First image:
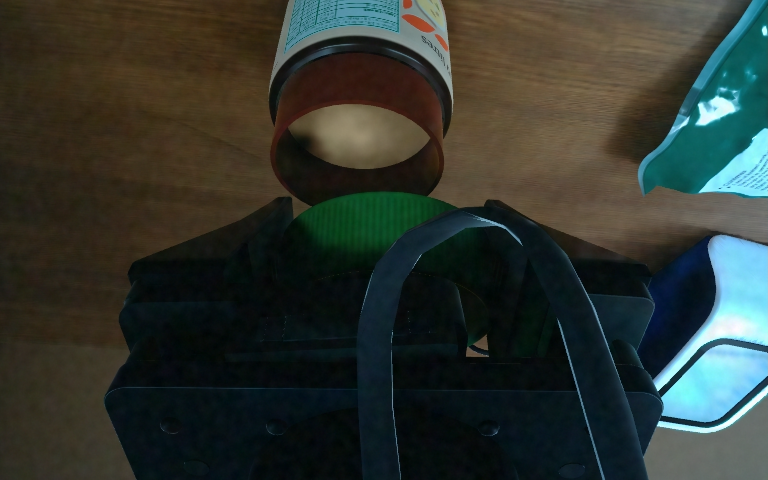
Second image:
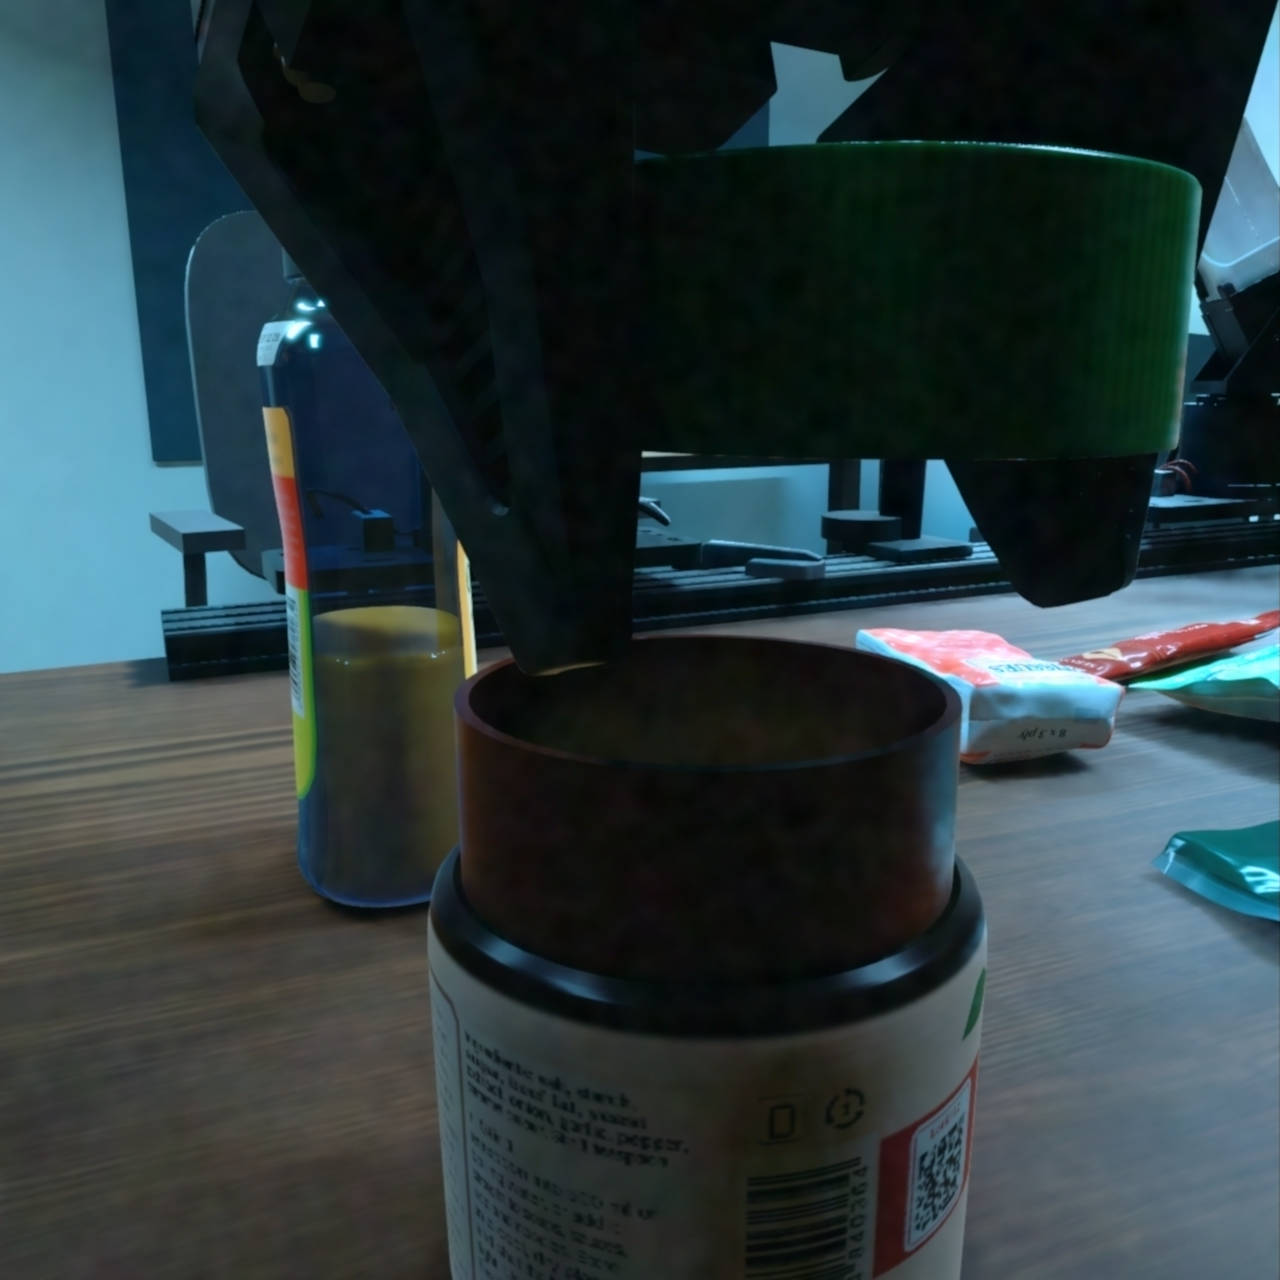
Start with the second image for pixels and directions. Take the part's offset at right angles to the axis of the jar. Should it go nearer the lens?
No

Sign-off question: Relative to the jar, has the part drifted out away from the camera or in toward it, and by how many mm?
In toward the camera, 2.0 mm

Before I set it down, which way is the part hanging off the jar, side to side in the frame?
Right
